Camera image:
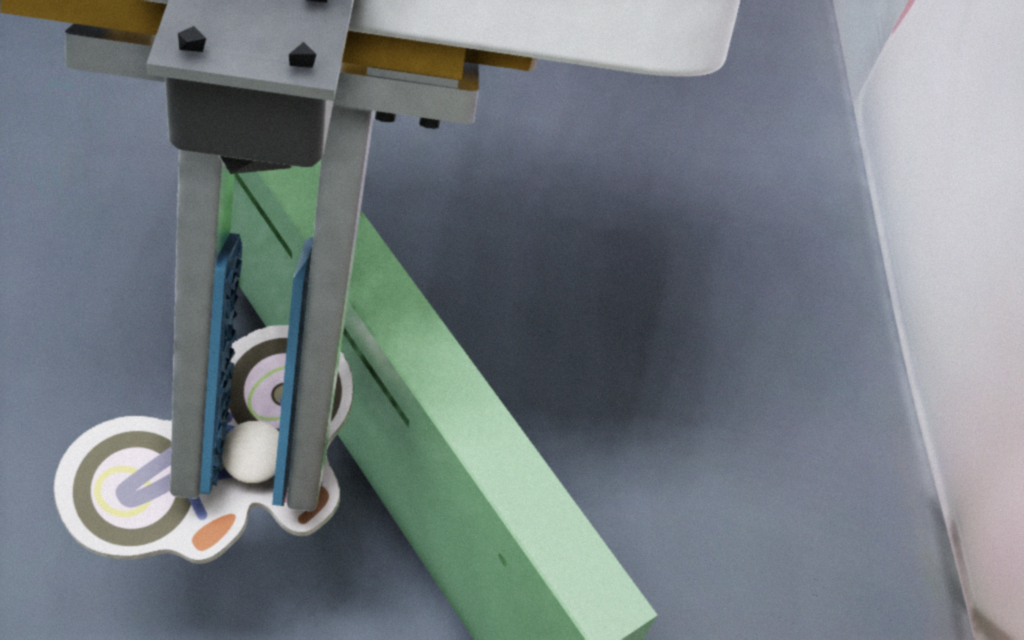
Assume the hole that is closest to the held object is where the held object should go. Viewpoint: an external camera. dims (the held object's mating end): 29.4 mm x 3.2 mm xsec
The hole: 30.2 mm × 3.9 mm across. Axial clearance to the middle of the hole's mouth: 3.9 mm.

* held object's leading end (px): x=343, y=356
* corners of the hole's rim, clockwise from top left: x=340, y=322, x=409, y=421, x=408, y=428, x=340, y=330
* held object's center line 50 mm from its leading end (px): x=146, y=466
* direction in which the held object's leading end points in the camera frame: [0.82, -0.47, 0.31]
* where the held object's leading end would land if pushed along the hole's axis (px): x=358, y=348
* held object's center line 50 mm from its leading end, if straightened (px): x=143, y=459
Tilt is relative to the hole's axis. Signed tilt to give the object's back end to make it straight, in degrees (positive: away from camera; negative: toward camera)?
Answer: -3°
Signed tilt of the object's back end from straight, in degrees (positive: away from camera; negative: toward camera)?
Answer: +3°
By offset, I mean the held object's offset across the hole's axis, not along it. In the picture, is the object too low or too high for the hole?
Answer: It's too high in the picture.
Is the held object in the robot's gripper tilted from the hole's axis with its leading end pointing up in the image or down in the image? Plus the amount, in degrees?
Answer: up, 2°
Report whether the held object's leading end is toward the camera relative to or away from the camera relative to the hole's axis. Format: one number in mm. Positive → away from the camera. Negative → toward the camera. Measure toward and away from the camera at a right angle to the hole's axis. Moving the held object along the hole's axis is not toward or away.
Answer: 1.8
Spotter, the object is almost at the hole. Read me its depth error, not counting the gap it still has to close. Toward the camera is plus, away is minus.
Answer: -1.8 mm
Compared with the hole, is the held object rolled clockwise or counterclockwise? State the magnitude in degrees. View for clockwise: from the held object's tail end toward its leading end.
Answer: clockwise, 8°
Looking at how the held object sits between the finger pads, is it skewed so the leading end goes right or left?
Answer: right
